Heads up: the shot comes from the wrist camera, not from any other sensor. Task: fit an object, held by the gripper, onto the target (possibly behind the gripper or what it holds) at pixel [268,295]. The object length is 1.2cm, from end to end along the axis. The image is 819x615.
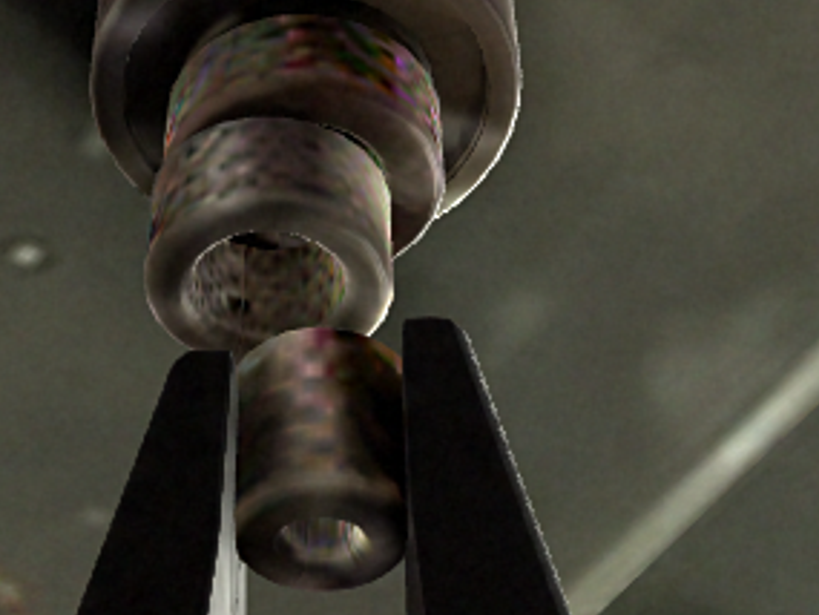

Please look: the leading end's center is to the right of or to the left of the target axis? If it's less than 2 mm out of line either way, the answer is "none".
Right
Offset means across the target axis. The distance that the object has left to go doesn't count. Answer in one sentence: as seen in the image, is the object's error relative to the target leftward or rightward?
Its error is rightward.
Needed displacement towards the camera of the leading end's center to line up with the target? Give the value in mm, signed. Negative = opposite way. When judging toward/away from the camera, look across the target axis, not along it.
2.3
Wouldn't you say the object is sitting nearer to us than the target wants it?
No
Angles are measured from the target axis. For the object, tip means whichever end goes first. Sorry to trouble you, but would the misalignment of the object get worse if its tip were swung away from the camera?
No
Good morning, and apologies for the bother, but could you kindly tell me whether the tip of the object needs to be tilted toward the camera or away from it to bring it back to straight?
Away
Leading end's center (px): [321, 375]
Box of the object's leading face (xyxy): [232, 319, 411, 429]
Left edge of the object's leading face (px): [230, 375]
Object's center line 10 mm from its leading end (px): [323, 512]
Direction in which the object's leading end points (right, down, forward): [0.00, -0.69, 0.72]
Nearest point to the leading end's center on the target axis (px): [267, 350]
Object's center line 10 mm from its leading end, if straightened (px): [322, 504]
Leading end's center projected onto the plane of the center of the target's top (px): [321, 320]
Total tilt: 5°
